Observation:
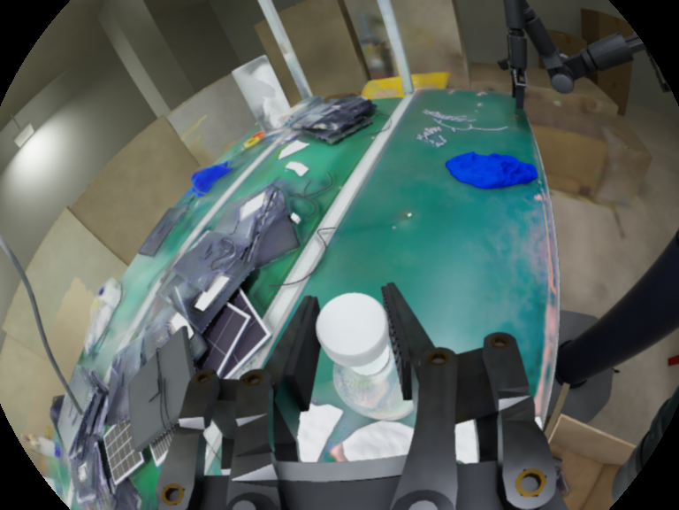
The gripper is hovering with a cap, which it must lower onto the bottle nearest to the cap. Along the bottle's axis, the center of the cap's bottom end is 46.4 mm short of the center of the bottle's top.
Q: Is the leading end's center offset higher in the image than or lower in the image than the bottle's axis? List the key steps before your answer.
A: Leading end at (355,335), bottle at (367,354)
Gap along the axis ≈ 46.4 mm
Pushed straight on, it lands at (372,356)
Its miss has a component of 3.2 px down in the image
Scale that way ≈ 1.36 px/mm
Offset = 3.2 / 1.36 = 2.4 mm
Answer: Lower
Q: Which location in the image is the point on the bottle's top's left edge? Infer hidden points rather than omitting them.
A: (346,356)
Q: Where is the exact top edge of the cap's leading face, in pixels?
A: (354,305)
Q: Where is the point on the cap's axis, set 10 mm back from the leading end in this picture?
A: (352,328)
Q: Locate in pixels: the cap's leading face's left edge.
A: (322,337)
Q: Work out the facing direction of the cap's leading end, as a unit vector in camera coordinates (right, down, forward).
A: [0.17, 0.62, 0.76]
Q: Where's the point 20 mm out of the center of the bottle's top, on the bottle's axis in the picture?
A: (360,346)
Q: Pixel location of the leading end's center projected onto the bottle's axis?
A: (349,332)
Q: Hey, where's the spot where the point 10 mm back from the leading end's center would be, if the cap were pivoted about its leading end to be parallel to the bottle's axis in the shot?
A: (350,328)
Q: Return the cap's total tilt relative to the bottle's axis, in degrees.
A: 8
